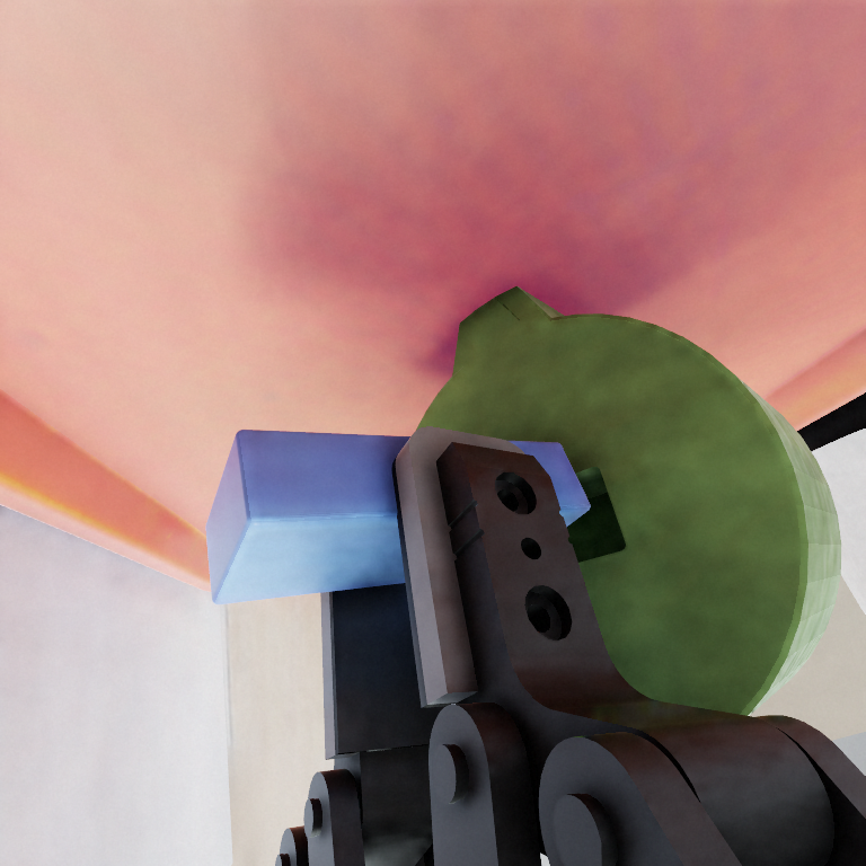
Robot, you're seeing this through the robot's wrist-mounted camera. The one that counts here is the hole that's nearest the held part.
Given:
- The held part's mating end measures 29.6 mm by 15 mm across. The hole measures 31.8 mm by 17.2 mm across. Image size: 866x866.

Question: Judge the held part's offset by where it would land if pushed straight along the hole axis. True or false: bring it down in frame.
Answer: True

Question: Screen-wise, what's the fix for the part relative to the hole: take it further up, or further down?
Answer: Take it further down on the screen.

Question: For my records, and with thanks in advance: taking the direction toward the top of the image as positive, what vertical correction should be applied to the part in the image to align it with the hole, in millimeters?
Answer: -3.5 mm

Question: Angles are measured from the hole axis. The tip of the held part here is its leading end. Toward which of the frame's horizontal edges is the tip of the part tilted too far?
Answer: Toward the top edge

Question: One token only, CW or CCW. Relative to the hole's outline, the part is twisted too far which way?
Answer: CCW

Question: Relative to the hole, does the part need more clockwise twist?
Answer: Yes.

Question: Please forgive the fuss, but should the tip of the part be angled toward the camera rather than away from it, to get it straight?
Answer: No

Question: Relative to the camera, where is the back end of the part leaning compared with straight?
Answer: Away from the camera

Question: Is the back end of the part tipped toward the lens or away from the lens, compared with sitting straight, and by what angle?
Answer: Away from the lens, 17°
